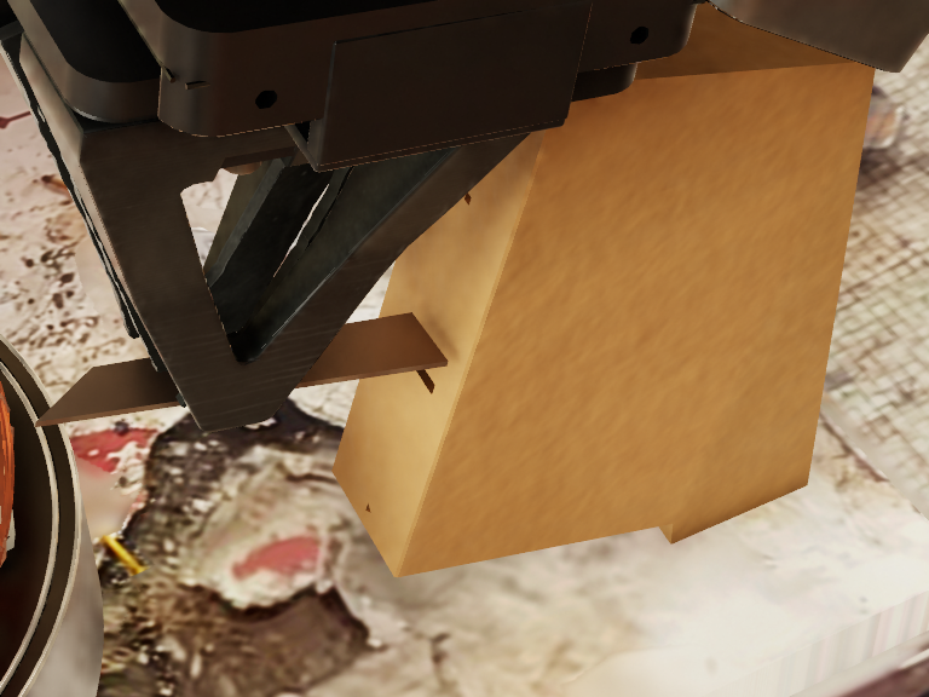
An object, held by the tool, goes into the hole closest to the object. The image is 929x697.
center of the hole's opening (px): (415, 362)
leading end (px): (429, 338)
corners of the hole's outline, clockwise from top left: (399, 329), (435, 385), (431, 395), (396, 339)
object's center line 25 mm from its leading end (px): (283, 364)
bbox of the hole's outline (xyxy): [396, 329, 435, 395]
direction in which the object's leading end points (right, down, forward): [0.86, -0.15, 0.49]
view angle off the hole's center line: 62°
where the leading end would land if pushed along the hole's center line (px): (443, 336)

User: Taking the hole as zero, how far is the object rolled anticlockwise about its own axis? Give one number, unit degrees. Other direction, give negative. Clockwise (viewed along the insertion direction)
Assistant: 2

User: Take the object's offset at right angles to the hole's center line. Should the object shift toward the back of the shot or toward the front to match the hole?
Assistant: Toward the back

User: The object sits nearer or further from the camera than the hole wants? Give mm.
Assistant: Nearer, 10 mm.

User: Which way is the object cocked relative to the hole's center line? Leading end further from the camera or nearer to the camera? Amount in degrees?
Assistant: 0°

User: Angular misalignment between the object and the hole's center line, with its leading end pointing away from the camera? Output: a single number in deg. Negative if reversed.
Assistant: 0
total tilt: 2°
